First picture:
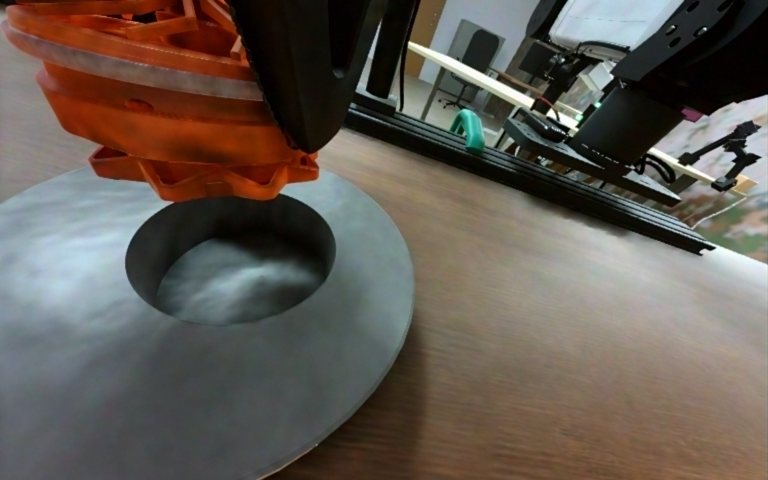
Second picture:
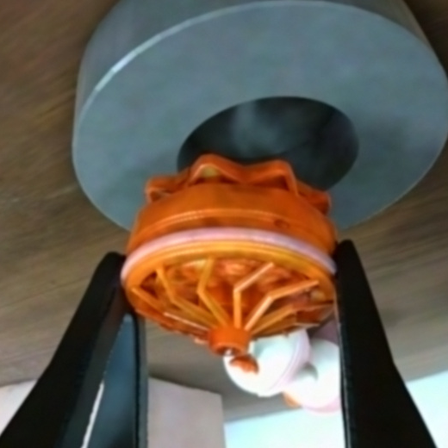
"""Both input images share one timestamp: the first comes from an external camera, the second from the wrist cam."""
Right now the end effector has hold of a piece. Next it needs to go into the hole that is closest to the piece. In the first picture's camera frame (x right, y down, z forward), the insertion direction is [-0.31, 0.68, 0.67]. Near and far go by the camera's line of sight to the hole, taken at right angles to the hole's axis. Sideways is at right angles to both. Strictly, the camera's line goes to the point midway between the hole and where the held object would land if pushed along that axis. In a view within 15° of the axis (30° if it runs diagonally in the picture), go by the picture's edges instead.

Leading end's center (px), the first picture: (228, 158)
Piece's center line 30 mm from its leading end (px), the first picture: (200, 9)
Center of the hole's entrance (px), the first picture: (249, 240)
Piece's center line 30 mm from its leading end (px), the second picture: (230, 325)
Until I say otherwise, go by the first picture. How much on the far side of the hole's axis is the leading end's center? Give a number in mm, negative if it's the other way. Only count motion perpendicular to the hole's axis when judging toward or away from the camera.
13
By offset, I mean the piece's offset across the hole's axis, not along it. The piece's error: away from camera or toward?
Away from the camera.
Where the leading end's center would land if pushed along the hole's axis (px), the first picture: (236, 212)
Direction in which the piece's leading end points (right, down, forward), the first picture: [-0.21, 0.78, 0.60]
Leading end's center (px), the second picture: (234, 215)
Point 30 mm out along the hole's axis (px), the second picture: (287, 254)
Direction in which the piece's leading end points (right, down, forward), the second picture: [0.07, -0.85, 0.51]
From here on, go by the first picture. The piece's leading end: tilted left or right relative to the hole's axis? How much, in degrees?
Right, 2°
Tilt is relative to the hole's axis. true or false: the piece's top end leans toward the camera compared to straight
false
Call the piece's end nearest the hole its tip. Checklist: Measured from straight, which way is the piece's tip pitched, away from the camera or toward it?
The tip is pitched 9° toward the camera.
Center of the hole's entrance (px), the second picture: (269, 161)
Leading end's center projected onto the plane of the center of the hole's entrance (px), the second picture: (226, 155)
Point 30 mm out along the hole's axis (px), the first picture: (239, 148)
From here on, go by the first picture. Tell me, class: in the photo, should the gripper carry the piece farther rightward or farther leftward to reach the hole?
It should carry it farther rightward.
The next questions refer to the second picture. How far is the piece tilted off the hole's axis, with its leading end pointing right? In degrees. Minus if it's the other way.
8
